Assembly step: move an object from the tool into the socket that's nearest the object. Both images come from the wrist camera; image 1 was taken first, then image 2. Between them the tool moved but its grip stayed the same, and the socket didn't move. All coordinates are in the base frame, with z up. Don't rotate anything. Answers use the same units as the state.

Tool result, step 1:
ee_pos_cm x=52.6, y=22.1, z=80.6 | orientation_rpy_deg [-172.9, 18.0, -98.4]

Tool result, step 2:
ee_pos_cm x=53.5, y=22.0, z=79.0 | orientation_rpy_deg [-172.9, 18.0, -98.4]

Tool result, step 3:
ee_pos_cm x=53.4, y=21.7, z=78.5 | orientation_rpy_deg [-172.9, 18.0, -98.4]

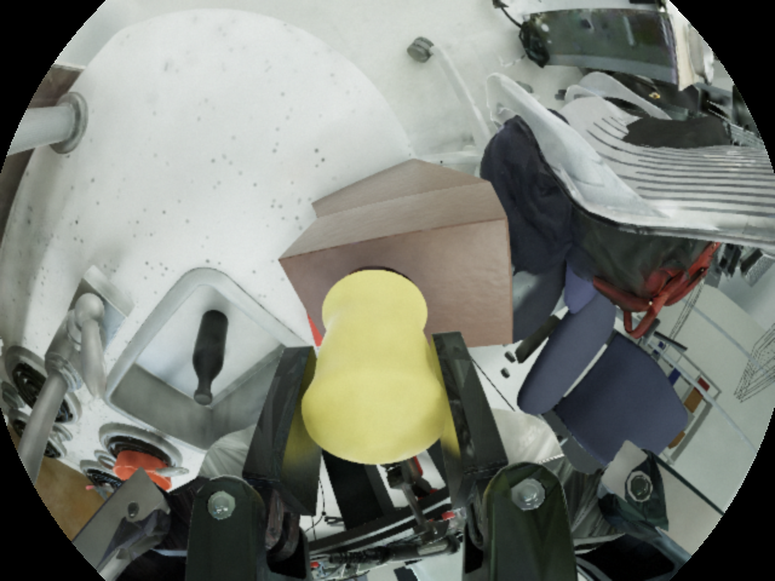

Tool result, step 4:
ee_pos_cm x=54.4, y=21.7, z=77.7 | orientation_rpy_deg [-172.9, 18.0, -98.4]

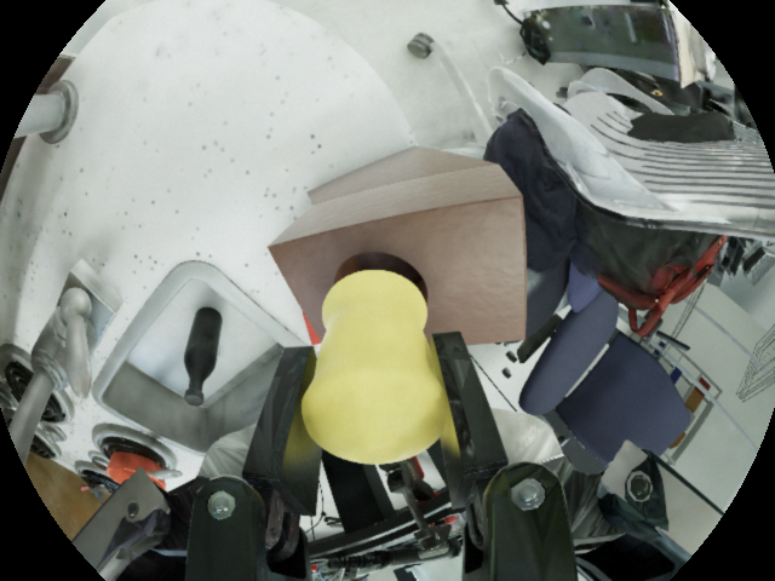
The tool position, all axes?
x=54.4, y=21.7, z=77.7

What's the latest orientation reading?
[-172.9, 18.0, -98.4]

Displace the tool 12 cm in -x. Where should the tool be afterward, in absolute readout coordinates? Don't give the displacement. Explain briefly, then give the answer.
Now at x=54.4, y=21.7, z=77.7
Move by x=-12.0, y=0.0, z=0.0
x: 54.4 - 12.0 = 42.4
y: 21.7 + 0.0 = 21.7
z: 77.7 + 0.0 = 77.7
Final answer: x=42.4, y=21.7, z=77.7

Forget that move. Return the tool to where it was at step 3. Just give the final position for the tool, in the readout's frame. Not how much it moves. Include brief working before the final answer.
Now at x=54.4, y=21.7, z=77.7
Move by x=-1.0, y=0.0, z=0.8
x: 54.4 - 1.0 = 53.4
y: 21.7 + 0.0 = 21.7
z: 77.7 + 0.8 = 78.5
Final answer: x=53.4, y=21.7, z=78.5
